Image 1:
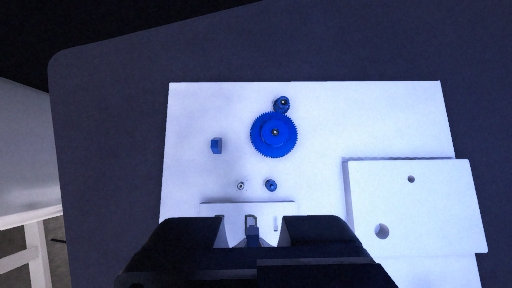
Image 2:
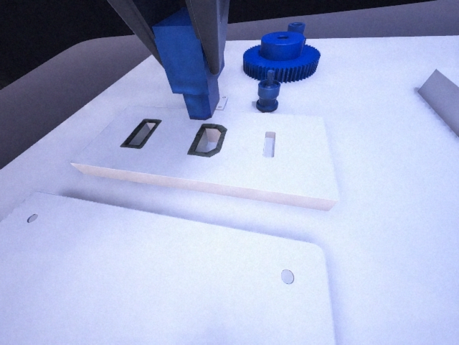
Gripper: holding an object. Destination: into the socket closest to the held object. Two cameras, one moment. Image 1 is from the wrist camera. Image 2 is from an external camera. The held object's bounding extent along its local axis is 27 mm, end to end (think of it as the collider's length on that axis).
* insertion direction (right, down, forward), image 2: [0.07, 0.61, 0.79]
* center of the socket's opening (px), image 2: (209, 138)
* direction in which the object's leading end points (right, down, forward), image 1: [-0.02, 0.13, 0.99]
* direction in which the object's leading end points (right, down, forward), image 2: [0.06, 0.60, 0.80]
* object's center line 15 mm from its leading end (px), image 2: (198, 64)
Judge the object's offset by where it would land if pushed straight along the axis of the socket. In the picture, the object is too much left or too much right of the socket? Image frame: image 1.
Too much right
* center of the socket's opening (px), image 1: (250, 225)
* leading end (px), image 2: (206, 107)
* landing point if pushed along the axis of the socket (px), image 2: (213, 141)
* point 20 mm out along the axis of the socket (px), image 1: (250, 232)
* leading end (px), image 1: (252, 233)
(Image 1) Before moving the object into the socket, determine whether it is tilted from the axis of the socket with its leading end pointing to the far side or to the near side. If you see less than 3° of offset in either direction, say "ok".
ok
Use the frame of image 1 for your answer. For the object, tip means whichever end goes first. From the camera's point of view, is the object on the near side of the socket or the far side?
The far side.
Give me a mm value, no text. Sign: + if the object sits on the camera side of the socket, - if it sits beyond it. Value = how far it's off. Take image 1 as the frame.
-1
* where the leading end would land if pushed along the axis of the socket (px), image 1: (253, 226)
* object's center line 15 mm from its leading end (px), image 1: (252, 240)
